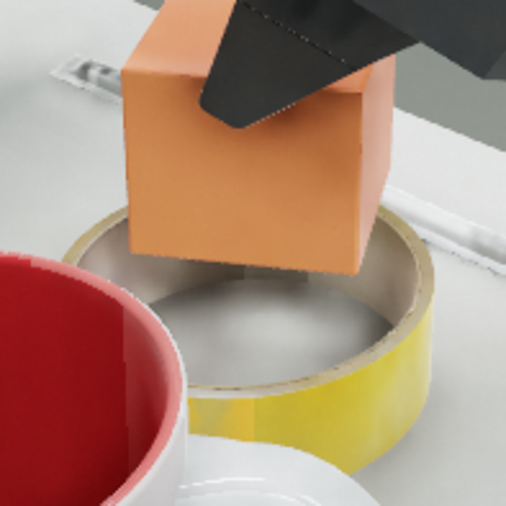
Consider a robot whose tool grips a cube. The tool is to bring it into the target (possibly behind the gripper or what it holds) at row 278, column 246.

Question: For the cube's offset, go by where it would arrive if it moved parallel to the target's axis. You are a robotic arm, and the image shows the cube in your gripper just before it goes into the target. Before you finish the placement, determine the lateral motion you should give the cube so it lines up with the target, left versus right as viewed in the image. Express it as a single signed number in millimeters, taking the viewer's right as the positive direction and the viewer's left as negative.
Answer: -4.9 mm

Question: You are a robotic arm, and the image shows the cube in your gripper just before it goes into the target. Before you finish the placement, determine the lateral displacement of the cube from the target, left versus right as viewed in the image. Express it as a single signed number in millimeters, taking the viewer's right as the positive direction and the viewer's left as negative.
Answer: +4.9 mm

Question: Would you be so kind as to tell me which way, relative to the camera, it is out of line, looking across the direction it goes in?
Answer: Away from the camera

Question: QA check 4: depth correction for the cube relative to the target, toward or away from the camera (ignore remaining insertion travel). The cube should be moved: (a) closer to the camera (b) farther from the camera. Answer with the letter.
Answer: a

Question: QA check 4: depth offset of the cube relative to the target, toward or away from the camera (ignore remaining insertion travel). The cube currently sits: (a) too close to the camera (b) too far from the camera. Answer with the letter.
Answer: b
